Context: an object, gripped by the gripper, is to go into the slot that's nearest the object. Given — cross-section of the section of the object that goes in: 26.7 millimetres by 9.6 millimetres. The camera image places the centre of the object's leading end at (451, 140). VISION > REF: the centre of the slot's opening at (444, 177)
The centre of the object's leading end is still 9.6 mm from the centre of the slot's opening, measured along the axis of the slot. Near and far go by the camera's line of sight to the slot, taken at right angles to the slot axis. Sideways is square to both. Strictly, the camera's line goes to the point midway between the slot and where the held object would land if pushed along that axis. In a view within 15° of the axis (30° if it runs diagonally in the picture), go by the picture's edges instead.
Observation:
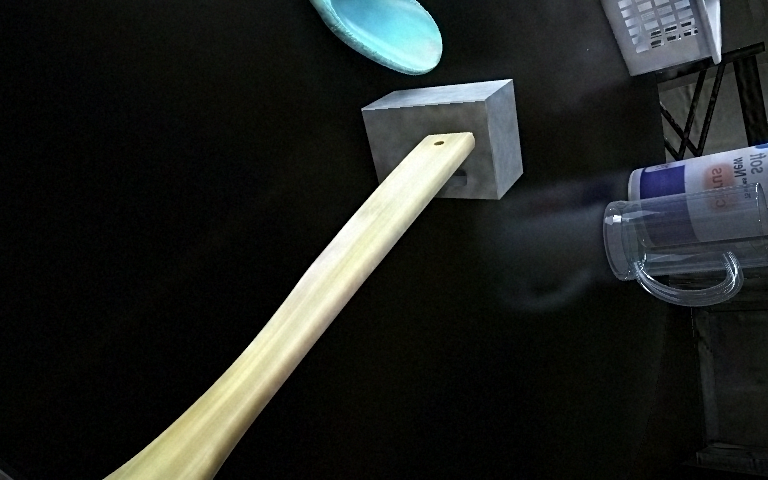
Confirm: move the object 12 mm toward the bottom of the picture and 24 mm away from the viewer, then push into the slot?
No. Tilt the object's rear end 7° toward the top of the picture, pivoting on its leading end. Then make that move, and push it straight in.
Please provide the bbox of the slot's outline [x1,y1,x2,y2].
[420, 167, 468, 186]
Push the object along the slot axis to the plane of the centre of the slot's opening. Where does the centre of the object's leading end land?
(459, 133)
